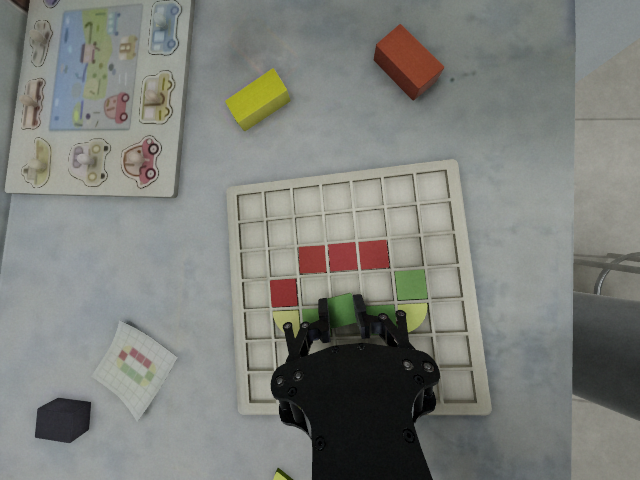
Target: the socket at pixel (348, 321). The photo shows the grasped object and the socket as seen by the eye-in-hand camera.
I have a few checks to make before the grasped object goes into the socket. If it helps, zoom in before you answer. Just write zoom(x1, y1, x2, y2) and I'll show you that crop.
zoom(290, 260, 390, 360)
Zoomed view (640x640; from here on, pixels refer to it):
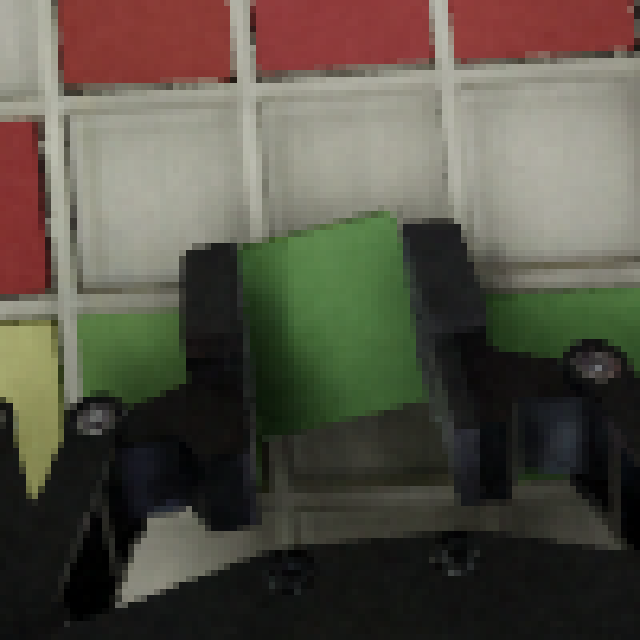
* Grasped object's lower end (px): (327, 318)
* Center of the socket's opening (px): (374, 393)
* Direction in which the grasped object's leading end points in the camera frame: [0.05, 0.10, 0.99]
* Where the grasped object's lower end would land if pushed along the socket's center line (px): (327, 311)
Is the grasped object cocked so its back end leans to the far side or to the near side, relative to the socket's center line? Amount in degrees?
Near side, 3°
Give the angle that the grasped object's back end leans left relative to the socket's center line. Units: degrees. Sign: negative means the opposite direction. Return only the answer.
-4
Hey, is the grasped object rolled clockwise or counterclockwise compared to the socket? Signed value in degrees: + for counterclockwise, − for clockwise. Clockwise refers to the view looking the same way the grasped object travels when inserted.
10
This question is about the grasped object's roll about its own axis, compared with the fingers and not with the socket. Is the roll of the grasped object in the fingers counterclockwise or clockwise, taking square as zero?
Counterclockwise
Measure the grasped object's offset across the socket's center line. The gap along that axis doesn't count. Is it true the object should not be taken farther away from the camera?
No
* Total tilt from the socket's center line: 4°
